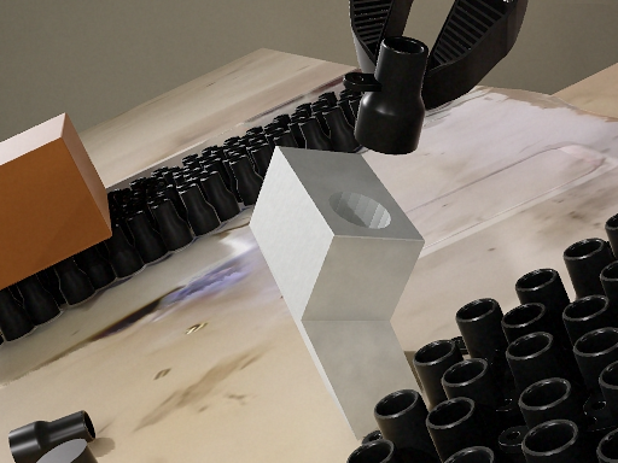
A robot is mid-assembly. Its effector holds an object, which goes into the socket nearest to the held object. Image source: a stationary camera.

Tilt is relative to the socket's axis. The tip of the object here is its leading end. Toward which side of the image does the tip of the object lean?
Right

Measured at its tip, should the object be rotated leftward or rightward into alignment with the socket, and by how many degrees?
Leftward, 9.1°

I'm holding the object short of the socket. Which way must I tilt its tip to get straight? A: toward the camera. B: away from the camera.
A
